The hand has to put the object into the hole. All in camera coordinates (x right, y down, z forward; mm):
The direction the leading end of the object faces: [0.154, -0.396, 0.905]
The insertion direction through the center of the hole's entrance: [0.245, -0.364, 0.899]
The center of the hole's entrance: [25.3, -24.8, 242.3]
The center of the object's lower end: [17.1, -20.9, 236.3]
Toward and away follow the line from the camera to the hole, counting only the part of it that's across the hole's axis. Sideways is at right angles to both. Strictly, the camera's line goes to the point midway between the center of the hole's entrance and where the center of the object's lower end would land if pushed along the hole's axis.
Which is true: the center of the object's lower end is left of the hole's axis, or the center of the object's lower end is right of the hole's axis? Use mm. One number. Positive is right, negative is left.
-5
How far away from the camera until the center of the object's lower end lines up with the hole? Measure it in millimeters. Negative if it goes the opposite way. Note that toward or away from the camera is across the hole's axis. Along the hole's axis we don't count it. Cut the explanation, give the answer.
-4
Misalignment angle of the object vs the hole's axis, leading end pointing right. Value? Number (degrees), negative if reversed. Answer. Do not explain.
-5.4
